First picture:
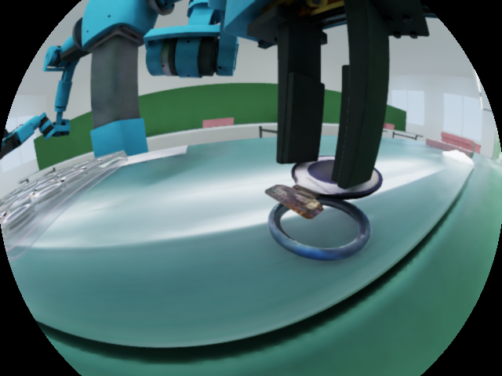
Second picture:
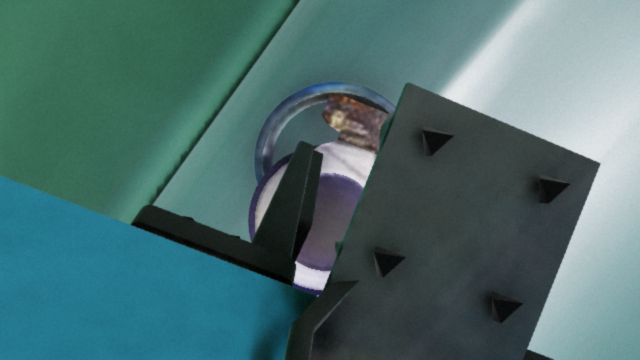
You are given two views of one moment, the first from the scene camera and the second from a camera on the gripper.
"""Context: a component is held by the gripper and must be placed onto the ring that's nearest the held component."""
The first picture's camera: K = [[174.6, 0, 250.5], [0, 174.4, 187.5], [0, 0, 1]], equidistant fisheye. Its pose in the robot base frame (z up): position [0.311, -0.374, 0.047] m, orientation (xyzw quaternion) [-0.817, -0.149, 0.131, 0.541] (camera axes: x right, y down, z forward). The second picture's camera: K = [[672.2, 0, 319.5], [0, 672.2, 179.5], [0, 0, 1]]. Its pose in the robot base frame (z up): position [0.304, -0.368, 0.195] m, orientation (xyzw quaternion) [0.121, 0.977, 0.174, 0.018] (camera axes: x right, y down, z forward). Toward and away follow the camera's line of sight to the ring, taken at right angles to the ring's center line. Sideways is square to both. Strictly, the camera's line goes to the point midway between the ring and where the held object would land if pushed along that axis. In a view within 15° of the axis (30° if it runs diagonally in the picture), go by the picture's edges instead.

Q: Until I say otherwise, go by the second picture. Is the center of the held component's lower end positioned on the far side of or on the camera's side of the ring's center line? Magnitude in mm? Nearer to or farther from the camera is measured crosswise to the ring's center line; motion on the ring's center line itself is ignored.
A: far side, 4.1 mm
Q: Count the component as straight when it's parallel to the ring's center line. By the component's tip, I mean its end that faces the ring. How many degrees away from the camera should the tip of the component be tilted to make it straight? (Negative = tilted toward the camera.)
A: -7°
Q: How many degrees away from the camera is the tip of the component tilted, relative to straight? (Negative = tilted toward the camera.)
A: 7°
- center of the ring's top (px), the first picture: [321, 215]
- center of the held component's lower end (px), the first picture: [328, 180]
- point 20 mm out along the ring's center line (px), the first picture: [326, 174]
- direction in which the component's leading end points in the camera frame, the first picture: [0.14, 0.87, 0.47]
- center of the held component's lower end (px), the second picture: [335, 198]
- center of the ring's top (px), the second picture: [336, 165]
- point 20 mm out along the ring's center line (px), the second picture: [338, 189]
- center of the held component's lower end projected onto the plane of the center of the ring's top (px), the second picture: [334, 178]
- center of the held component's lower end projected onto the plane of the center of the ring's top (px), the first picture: [324, 212]
